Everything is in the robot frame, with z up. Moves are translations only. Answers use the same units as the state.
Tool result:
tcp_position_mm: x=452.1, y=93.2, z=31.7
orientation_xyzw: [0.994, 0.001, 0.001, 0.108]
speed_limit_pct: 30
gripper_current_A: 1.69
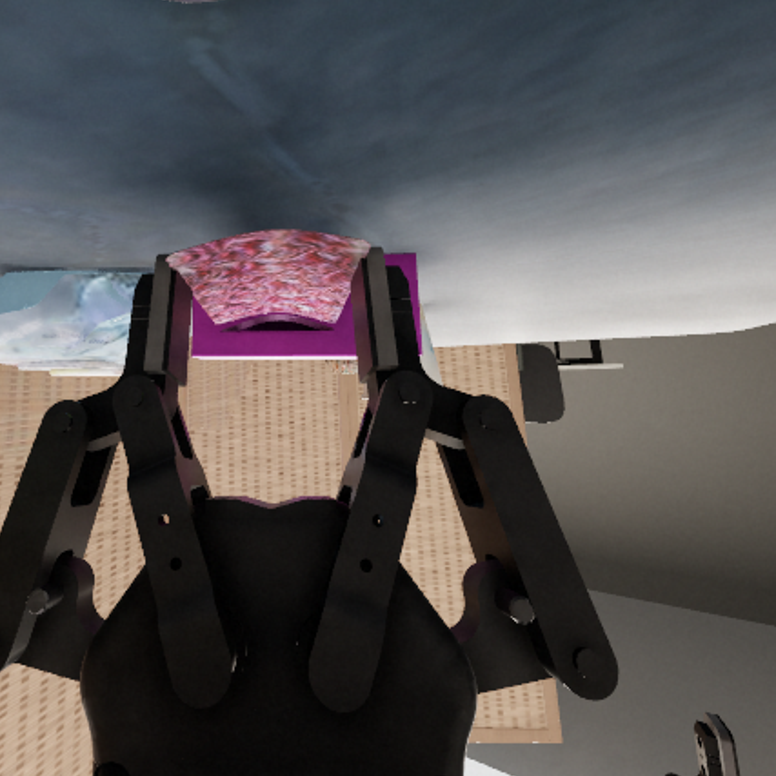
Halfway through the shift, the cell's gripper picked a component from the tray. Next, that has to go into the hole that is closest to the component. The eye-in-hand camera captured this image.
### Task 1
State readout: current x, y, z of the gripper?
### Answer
x=452.1, y=93.2, z=31.7
